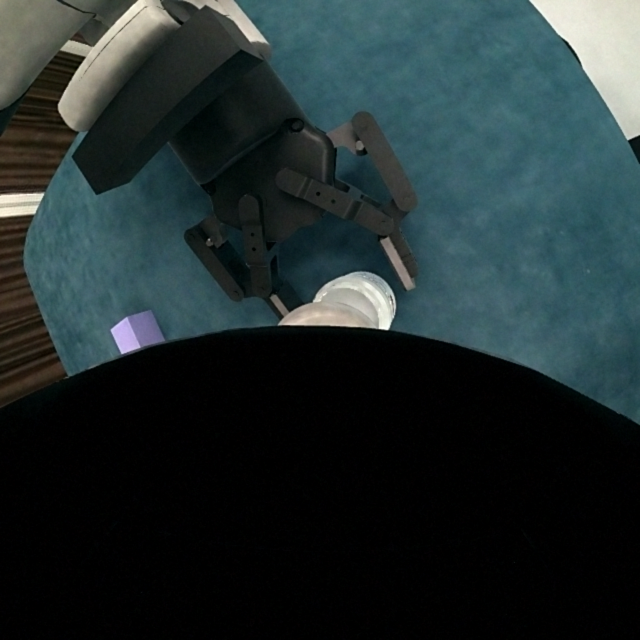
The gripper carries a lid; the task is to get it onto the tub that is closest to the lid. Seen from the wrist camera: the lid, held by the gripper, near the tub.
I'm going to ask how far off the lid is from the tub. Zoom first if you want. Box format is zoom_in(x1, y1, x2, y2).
zoom_in(230, 270, 440, 480)
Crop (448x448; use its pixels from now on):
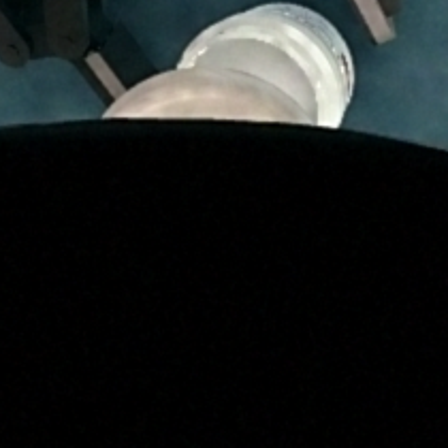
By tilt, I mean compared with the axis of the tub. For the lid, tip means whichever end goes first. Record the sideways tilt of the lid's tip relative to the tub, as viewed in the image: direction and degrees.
Left, 19°
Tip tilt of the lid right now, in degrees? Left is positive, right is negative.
+19°
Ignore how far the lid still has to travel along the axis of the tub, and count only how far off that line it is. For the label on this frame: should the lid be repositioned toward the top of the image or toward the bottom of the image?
Top
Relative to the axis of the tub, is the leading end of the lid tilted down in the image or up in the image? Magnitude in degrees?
up, 3°
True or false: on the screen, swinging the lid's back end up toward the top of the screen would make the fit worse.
False
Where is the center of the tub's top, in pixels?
x=244, y=111
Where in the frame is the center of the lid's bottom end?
x=205, y=186
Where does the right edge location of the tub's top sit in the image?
x=325, y=118
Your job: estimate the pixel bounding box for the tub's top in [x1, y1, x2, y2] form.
[169, 31, 324, 187]
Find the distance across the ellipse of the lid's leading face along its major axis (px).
247 px
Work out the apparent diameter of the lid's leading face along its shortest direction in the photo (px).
223 px
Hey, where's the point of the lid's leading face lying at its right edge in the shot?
x=329, y=183
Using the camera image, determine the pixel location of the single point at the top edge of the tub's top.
x=246, y=30
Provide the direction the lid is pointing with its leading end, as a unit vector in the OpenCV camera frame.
[0.02, -0.32, 0.95]
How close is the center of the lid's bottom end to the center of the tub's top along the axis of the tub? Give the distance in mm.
39.7 mm
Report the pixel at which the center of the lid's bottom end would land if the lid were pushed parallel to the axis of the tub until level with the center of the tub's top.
x=251, y=134
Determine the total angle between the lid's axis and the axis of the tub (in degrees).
19°
